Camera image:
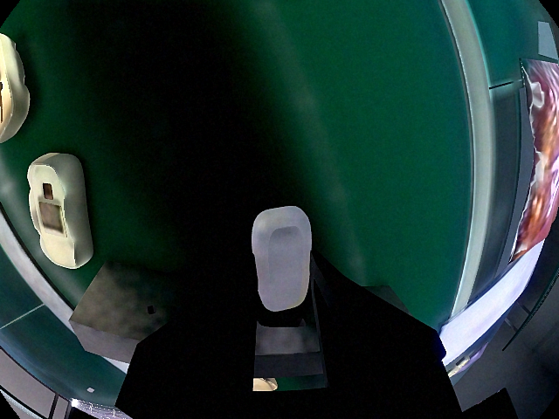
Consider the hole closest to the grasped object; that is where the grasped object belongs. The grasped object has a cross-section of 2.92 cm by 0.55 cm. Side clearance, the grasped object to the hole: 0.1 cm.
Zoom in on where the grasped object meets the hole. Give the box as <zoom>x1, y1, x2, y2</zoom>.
<zoom>210, 220, 370, 380</zoom>
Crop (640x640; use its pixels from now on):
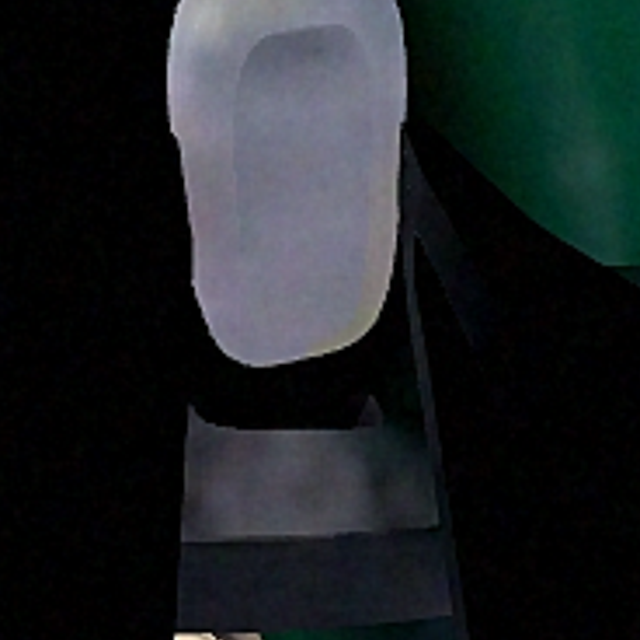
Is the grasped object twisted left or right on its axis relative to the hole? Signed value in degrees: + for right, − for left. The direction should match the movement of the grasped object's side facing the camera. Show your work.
Across its leading end, its midline runs from x=242, y=363 to x=351, y=339
Matched to the hole, that would run from x=241, y=359 to x=352, y=343
So it's rolled about 5° right
Answer: 5
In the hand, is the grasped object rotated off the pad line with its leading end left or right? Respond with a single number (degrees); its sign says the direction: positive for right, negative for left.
-1
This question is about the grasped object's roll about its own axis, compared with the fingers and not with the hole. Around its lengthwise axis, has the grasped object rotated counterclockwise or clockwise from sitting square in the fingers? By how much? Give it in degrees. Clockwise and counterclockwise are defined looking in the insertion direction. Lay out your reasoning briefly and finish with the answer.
Across its leading end, its midline runs from x=242, y=363 to x=351, y=339
Square in the fingers, that would run from x=241, y=353 to x=353, y=349
So it's rolled about 13° counterclockwise
Answer: 13° counterclockwise
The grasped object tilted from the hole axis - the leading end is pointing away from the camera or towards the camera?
away
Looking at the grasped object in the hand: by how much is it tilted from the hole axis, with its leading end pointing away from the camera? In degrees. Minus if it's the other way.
12
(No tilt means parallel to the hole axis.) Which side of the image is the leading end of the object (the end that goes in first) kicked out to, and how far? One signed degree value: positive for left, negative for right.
-12°
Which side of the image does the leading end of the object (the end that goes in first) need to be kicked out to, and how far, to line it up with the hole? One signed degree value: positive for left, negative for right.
12°
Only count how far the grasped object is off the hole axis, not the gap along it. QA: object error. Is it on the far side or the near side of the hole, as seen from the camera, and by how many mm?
Far side, 5.6 mm
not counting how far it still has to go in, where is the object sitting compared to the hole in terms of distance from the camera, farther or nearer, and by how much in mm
farther, 5.6 mm
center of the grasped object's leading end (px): x=297, y=351
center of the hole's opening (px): x=289, y=411
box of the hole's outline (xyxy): [188, 390, 383, 429]
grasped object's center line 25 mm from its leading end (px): x=295, y=244
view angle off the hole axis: 42°
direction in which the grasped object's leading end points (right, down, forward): [0.03, 0.87, 0.49]
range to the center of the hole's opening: 14.8 cm
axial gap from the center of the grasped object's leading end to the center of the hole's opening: 7.6 mm
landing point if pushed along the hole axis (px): x=286, y=383
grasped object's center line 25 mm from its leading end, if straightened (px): x=340, y=231
